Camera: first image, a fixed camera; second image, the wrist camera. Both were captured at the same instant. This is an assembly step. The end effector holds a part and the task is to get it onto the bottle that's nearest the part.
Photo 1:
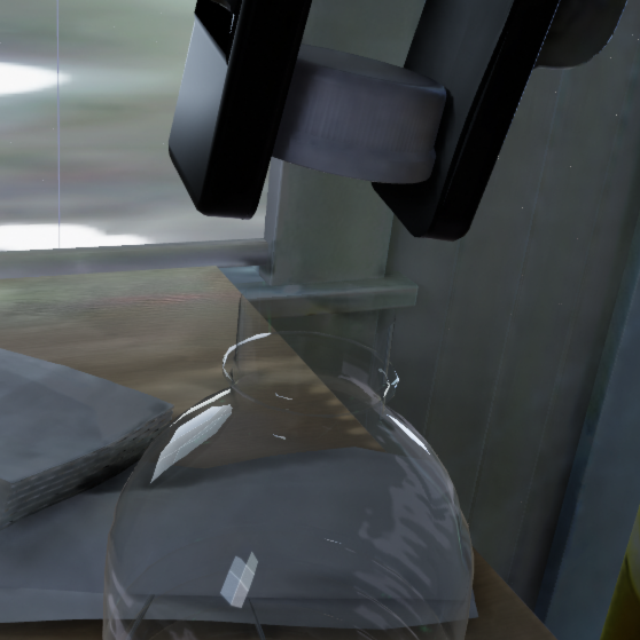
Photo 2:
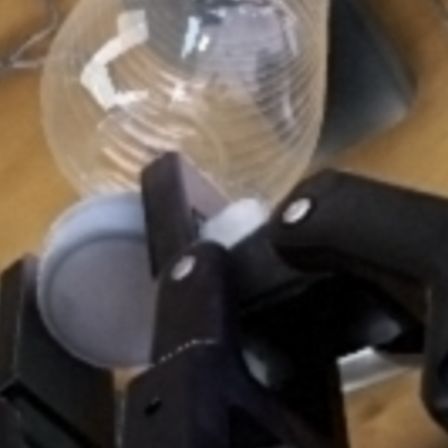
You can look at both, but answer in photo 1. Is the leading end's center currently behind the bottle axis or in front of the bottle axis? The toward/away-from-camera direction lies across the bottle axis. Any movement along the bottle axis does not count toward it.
in front
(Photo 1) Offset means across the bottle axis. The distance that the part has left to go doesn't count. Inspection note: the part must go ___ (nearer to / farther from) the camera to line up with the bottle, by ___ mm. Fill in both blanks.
Farther from, 2.0 mm
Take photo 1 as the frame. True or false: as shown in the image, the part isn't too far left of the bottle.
False
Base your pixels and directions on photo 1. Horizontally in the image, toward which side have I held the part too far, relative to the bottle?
The left.
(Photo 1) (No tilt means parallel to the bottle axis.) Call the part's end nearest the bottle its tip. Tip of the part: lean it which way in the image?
Right
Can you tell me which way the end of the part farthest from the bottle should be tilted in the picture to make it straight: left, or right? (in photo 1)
Left
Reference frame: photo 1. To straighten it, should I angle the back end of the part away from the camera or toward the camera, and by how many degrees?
Toward the camera, 2 degrees
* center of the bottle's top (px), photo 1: (311, 363)
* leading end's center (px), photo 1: (330, 151)
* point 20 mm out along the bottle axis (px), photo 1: (325, 242)
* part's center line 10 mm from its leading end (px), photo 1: (347, 78)
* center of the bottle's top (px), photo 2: (156, 171)
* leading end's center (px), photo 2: (126, 267)
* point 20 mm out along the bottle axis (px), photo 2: (140, 218)
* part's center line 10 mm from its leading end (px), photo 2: (122, 295)
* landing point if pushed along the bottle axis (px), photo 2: (155, 180)
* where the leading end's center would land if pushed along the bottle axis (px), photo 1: (305, 369)
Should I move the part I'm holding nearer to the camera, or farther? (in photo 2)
I should move it nearer.
